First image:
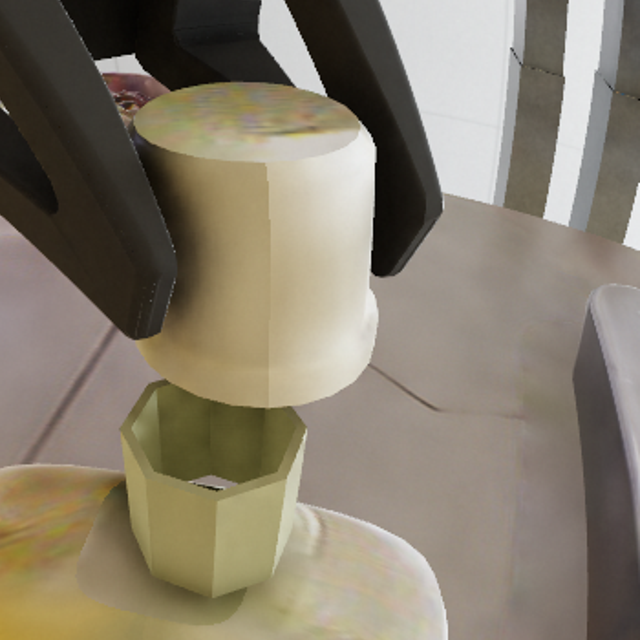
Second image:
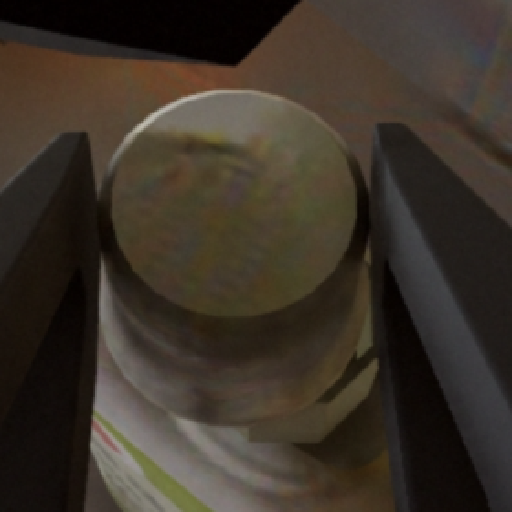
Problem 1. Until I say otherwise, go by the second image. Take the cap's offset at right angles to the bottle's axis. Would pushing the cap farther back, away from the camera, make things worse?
No
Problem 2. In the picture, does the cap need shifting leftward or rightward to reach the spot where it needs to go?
It needs shifting rightward.
